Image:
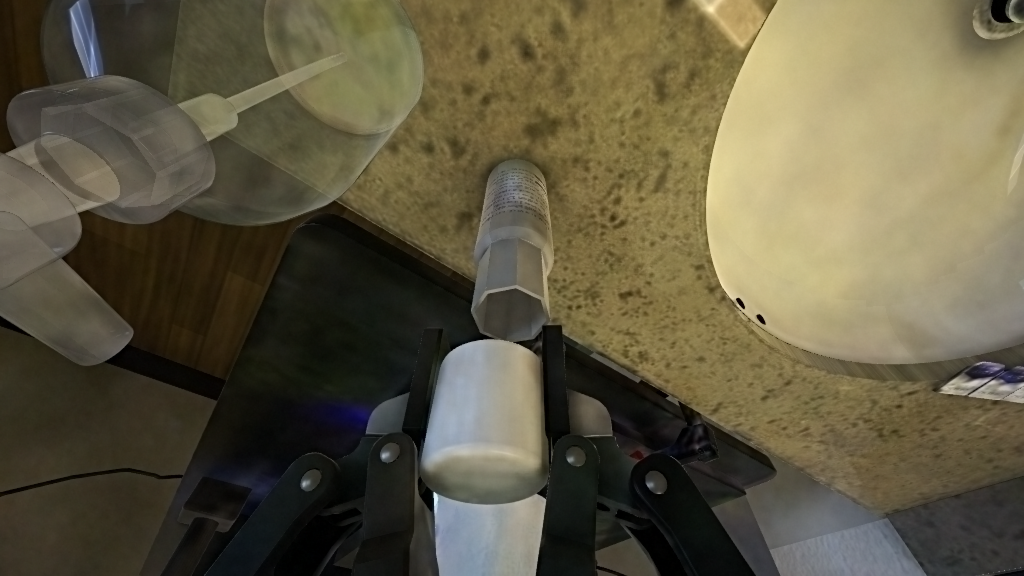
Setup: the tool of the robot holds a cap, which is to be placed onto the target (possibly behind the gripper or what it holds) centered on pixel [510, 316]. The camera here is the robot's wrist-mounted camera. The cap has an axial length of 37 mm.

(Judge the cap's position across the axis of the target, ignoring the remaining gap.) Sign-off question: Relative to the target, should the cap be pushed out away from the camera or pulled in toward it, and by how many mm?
In toward the camera, 5 mm
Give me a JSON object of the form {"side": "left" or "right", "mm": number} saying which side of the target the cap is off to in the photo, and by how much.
{"side": "left", "mm": 5}
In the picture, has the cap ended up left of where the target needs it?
Yes
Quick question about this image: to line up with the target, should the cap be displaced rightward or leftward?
It should be displaced rightward.
